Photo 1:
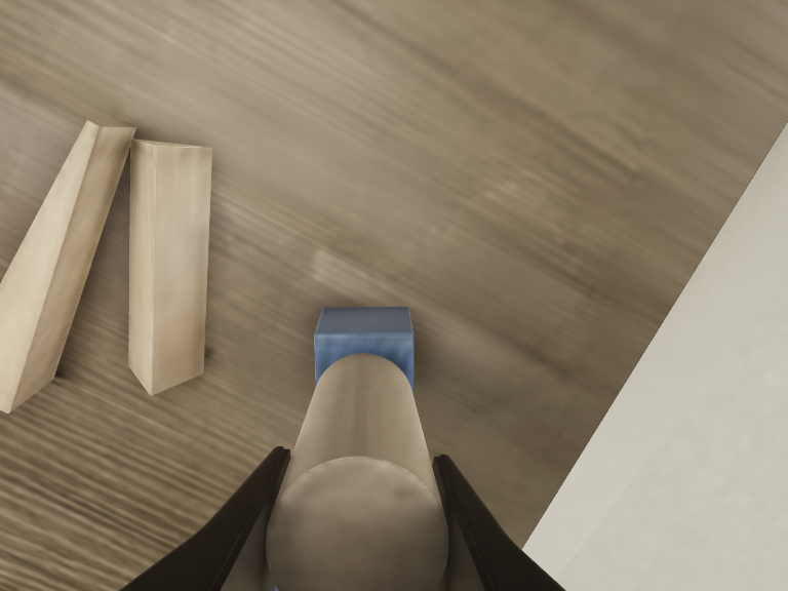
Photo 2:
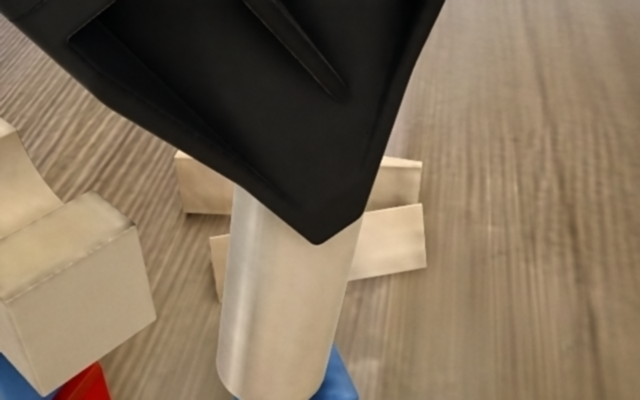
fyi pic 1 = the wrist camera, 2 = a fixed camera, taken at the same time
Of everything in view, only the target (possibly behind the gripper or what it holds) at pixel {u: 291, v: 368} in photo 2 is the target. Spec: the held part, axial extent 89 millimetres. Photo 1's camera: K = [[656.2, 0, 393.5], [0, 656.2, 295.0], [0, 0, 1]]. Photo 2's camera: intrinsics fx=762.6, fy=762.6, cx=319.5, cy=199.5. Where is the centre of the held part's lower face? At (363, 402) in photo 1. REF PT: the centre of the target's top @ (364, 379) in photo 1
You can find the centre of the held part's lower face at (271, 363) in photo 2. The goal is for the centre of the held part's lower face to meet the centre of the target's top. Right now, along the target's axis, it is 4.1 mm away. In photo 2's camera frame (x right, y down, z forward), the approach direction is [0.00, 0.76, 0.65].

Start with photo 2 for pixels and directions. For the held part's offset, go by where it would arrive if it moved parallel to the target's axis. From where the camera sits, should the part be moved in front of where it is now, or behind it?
behind

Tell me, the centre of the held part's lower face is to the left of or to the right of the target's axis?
Left

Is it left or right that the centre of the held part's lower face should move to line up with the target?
Right

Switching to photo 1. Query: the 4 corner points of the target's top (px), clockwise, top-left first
(313, 333), (414, 332), (413, 423), (316, 424)

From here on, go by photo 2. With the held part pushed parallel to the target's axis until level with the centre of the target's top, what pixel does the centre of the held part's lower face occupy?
(271, 373)

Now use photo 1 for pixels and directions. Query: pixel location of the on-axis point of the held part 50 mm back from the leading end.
(361, 461)

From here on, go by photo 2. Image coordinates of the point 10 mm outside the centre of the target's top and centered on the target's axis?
(290, 345)

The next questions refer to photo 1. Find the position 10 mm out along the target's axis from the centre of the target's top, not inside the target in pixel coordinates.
(363, 392)

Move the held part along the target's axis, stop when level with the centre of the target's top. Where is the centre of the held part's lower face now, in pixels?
(363, 396)

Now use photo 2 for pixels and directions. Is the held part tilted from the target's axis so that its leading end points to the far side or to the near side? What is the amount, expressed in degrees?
Near side, 2 degrees

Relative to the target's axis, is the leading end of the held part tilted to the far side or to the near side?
Near side

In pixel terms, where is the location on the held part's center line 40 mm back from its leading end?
(290, 253)

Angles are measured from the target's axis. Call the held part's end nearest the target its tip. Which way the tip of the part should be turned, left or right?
It should be turned to the right.

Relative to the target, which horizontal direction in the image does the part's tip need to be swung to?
Right

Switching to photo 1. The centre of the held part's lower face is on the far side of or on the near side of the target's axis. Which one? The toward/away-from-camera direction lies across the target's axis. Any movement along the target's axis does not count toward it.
Far side
